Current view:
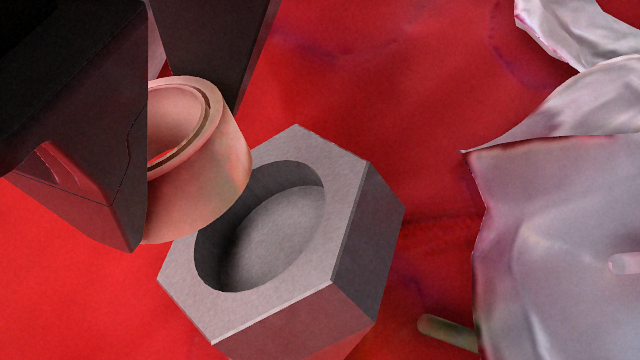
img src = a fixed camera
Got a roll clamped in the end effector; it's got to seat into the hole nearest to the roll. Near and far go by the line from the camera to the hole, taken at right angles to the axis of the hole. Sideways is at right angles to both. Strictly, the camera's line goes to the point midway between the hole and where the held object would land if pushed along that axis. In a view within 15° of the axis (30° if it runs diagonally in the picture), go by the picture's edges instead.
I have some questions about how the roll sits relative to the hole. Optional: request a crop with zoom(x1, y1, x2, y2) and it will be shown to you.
zoom(70, 40, 390, 360)
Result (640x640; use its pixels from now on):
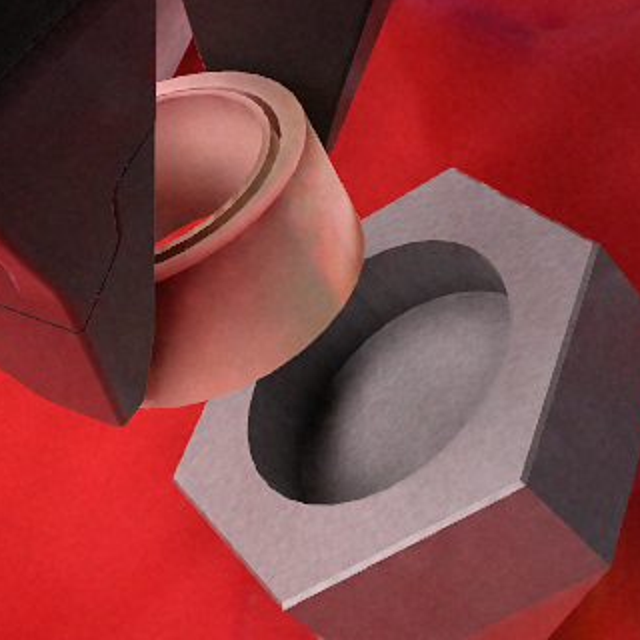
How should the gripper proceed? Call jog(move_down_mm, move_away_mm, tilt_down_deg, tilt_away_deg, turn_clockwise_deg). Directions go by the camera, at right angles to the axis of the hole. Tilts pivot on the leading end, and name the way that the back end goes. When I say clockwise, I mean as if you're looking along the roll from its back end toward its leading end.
jog(-5.8, -7.5, 12, 6, 0)
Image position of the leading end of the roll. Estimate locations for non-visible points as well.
[216, 289]
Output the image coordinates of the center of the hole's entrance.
[373, 365]
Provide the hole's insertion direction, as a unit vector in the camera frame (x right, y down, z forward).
[0.51, 0.57, 0.64]
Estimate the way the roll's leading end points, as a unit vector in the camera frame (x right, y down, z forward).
[0.29, 0.67, 0.68]
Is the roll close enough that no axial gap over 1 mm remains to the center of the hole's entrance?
No
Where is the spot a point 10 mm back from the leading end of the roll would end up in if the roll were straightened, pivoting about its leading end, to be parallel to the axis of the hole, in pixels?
[157, 237]
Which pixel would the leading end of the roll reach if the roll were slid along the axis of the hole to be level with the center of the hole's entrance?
[312, 375]
